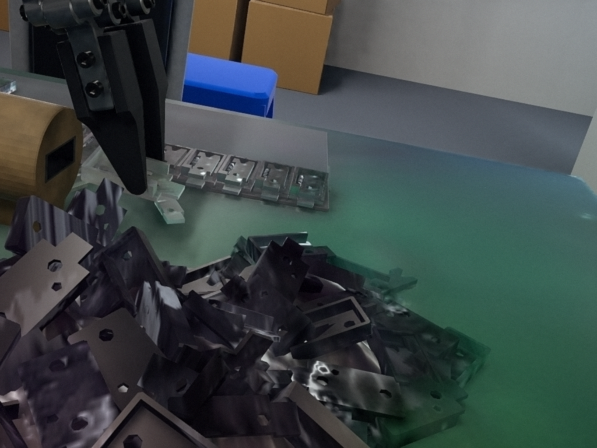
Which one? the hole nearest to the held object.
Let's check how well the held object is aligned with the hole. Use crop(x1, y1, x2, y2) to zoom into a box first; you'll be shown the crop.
crop(10, 70, 210, 270)
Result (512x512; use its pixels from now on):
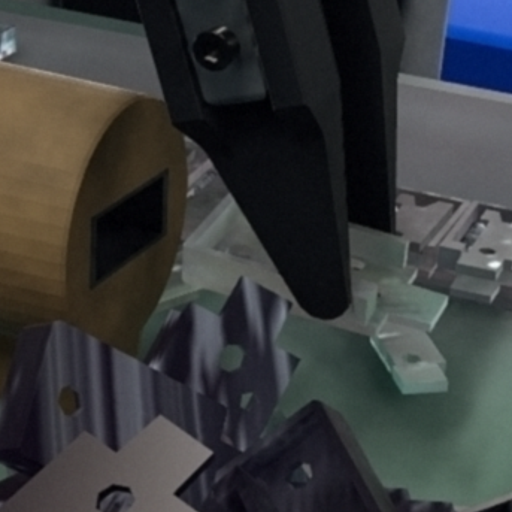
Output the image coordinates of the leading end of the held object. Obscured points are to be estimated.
[206, 233]
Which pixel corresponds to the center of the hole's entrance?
[130, 227]
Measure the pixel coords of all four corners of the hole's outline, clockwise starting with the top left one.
[96, 219], [163, 175], [161, 233], [95, 281]
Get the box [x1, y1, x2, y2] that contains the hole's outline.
[95, 175, 163, 281]
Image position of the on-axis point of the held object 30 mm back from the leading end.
[392, 287]
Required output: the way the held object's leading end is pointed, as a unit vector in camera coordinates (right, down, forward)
[-0.96, -0.28, 0.02]
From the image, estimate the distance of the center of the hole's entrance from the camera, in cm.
28.5 cm
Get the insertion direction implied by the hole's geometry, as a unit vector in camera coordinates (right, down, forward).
[-0.97, -0.22, 0.05]
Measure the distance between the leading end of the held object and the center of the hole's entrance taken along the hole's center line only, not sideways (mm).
14 mm
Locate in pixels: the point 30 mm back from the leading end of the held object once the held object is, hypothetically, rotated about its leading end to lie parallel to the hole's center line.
[393, 276]
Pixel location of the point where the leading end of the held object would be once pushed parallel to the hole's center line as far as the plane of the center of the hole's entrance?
[122, 214]
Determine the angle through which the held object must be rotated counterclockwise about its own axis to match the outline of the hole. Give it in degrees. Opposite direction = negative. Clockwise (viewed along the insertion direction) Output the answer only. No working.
-10.2
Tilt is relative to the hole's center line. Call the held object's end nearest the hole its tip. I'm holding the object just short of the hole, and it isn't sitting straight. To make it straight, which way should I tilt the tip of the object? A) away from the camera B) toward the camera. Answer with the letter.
A
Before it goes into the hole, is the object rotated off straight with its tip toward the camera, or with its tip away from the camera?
It's rotated with its tip toward the camera.
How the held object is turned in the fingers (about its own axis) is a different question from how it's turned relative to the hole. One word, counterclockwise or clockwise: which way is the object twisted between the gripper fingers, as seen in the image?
counterclockwise
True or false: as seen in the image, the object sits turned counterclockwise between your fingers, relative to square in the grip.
True
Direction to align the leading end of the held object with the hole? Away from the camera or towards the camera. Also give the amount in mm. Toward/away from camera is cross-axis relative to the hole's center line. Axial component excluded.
Away, 4 mm
